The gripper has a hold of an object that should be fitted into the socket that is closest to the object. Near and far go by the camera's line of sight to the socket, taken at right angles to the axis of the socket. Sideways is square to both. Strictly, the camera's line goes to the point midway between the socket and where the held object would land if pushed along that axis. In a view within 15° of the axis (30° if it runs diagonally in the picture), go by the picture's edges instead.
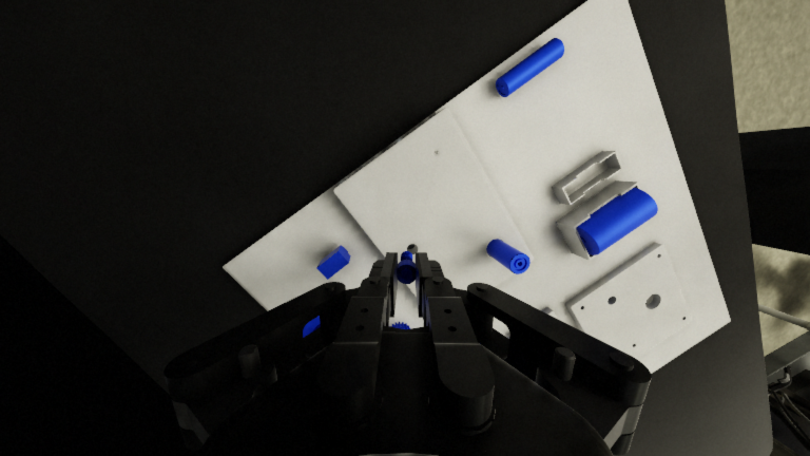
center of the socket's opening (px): (412, 249)
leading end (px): (406, 256)
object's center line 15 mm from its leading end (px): (406, 265)
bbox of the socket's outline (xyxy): [407, 244, 417, 254]
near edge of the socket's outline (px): (410, 244)
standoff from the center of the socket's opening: 29.4 mm
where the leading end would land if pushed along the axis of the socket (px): (401, 244)
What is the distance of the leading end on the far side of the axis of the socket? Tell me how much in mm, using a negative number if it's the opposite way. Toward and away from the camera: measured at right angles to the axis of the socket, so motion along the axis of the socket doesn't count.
-8.0
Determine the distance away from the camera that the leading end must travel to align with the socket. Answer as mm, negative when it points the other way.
8.0
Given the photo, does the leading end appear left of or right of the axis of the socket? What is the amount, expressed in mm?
6.2 mm left
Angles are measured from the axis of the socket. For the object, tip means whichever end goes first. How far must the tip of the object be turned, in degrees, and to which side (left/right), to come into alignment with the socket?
8.0 degrees, left
